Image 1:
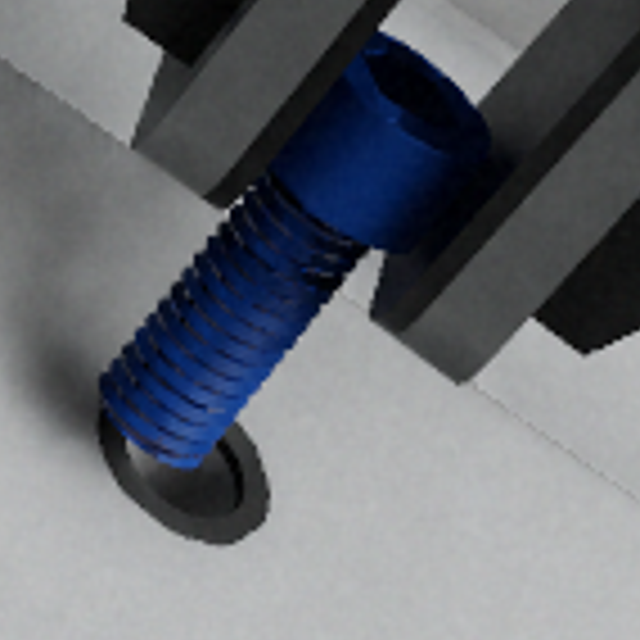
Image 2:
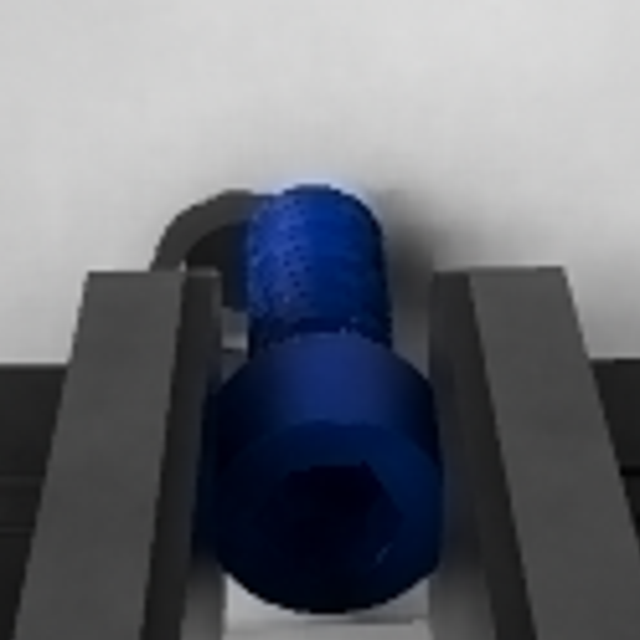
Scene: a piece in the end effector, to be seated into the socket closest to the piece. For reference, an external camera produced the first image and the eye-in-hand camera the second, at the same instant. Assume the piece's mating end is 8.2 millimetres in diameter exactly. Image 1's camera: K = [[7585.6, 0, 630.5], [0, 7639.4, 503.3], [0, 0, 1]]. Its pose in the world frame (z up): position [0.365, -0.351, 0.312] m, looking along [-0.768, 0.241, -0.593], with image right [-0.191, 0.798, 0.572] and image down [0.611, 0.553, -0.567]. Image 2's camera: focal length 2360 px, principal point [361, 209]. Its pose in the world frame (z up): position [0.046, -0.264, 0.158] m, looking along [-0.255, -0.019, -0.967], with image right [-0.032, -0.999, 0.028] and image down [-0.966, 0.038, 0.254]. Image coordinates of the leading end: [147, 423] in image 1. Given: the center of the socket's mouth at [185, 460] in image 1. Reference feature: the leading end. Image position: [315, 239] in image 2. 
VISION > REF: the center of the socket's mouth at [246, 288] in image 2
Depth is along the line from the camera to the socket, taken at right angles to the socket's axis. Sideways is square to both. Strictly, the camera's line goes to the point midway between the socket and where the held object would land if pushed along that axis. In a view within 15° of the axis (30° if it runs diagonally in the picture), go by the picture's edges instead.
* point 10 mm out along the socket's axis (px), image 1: [272, 367]
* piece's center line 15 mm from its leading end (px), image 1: [288, 245]
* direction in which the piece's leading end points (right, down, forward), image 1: [-0.60, 0.72, 0.36]
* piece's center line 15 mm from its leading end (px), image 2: [322, 378]
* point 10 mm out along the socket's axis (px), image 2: [243, 337]
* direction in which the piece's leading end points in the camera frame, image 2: [-0.04, -0.51, 0.86]
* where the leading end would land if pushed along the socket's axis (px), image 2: [314, 221]
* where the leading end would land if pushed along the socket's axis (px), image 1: [111, 462]
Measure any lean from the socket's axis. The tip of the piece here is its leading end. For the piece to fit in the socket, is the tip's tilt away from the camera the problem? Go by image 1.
No
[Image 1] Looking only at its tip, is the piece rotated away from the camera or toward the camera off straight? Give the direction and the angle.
Toward the camera, 15°
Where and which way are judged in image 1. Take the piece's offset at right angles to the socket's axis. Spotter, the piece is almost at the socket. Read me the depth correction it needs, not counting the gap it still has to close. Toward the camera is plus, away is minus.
-5 mm
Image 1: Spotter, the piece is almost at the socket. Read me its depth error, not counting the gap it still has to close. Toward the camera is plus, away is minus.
+5 mm
